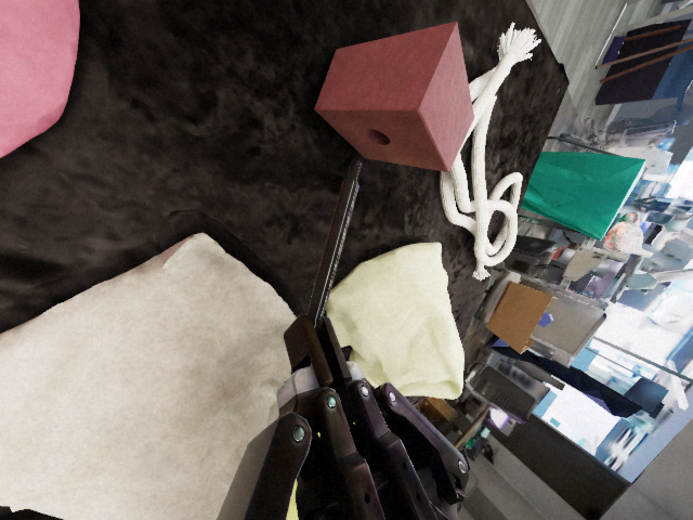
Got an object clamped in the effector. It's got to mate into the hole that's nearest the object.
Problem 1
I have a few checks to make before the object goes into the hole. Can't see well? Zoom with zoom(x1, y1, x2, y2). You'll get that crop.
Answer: zoom(300, 90, 430, 220)
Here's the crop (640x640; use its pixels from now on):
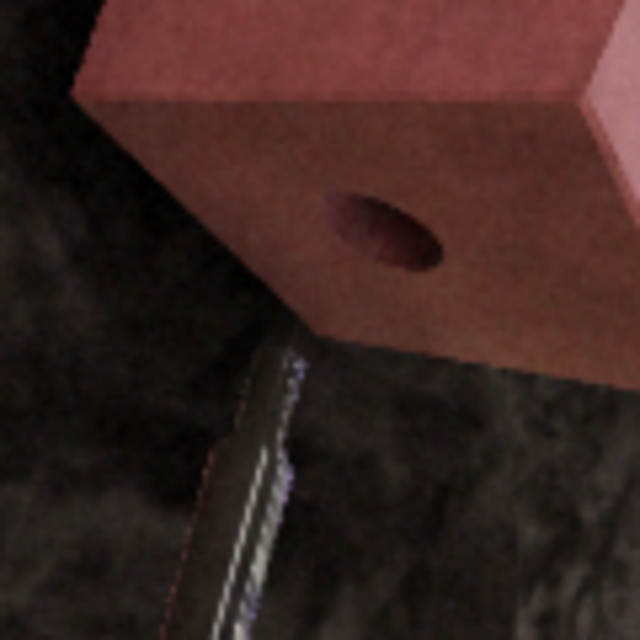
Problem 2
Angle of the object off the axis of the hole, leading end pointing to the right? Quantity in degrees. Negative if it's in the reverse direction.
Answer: -7
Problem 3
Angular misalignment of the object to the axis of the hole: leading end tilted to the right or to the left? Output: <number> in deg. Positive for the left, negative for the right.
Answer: 7
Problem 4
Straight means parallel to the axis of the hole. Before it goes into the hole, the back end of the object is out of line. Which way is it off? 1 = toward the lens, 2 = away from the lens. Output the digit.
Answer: 1
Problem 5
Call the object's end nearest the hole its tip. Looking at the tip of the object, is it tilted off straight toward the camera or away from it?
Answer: Away
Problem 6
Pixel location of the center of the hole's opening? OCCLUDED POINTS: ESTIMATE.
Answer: (381, 233)
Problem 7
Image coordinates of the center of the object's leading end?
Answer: (280, 358)
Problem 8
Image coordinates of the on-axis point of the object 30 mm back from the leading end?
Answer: (213, 603)
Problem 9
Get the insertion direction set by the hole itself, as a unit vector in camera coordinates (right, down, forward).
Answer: [0.39, -0.91, -0.15]
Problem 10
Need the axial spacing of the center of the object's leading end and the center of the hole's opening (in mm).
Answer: 17.2 mm
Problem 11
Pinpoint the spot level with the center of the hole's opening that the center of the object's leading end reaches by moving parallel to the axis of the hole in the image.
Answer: (340, 212)
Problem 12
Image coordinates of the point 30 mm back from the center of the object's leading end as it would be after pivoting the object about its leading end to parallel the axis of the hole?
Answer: (182, 597)
